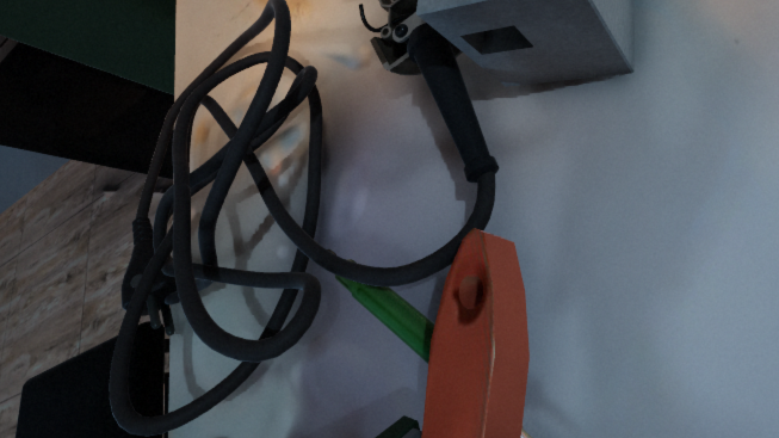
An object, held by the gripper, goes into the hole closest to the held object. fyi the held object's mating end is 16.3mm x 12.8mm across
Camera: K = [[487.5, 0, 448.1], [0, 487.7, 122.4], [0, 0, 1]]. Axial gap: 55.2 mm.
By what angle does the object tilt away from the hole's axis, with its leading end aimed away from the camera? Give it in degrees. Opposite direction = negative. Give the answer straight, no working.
4
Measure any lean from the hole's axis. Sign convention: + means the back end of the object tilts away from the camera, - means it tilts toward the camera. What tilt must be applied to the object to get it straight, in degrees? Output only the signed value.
+4
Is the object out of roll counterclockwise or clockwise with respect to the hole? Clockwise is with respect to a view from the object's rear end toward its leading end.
Counterclockwise
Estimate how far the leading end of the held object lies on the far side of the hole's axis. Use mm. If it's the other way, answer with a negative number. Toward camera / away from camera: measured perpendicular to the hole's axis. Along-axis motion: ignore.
-2.3
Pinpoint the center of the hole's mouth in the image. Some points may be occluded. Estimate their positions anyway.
(496, 41)
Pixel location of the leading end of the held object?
(492, 232)
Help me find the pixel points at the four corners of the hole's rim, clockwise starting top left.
(459, 35), (514, 25), (534, 46), (481, 54)
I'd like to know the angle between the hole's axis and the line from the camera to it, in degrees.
64
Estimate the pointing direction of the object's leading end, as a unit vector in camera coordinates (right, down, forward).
[0.17, -0.93, 0.33]
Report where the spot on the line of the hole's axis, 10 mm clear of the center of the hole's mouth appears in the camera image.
(494, 72)
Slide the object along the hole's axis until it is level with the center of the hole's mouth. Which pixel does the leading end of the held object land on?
(508, 38)
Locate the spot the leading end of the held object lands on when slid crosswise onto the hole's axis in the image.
(480, 232)
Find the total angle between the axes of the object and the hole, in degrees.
5
